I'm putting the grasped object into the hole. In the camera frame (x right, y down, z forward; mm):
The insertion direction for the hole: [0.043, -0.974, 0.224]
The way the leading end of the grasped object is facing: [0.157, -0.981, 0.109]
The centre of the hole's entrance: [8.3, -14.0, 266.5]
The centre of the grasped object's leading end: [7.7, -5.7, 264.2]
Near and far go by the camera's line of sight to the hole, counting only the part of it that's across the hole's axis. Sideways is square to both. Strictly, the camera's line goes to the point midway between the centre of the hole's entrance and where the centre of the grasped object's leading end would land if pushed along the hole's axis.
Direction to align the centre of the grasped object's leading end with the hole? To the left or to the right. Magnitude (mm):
right, 0.2 mm
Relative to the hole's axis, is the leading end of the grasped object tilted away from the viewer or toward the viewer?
toward
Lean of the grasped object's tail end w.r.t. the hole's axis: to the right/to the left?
left
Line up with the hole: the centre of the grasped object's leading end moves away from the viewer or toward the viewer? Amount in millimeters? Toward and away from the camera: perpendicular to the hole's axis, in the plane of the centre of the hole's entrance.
away, 0.4 mm
